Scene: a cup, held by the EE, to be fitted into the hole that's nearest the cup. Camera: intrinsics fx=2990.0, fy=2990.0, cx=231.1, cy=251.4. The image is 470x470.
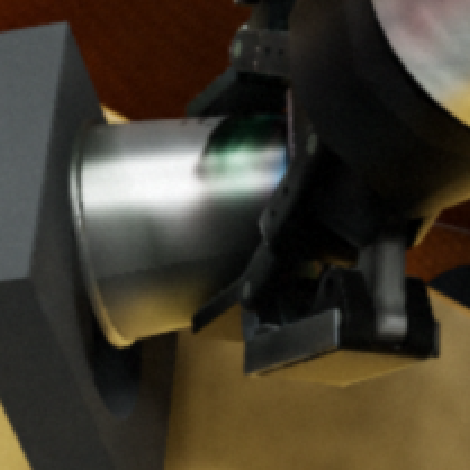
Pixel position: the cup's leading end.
[104, 233]
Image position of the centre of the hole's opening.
[107, 304]
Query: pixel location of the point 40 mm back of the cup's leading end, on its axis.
[235, 213]
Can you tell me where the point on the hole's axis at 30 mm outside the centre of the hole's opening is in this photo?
[204, 289]
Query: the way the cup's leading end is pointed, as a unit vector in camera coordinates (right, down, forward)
[-0.97, 0.15, 0.21]
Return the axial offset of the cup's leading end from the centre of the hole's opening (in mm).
3.0 mm
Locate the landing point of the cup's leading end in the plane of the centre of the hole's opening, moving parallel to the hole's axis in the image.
[94, 235]
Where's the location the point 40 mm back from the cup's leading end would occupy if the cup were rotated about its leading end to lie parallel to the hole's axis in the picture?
[234, 213]
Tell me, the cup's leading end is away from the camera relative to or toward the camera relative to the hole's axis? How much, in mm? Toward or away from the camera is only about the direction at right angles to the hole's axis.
Can't tell exactly from this view: somewhere between 5.0 mm toward and 6.0 mm away. I'd look again from closer, or from another side.
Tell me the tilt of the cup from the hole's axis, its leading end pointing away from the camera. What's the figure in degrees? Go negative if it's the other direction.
-1.0
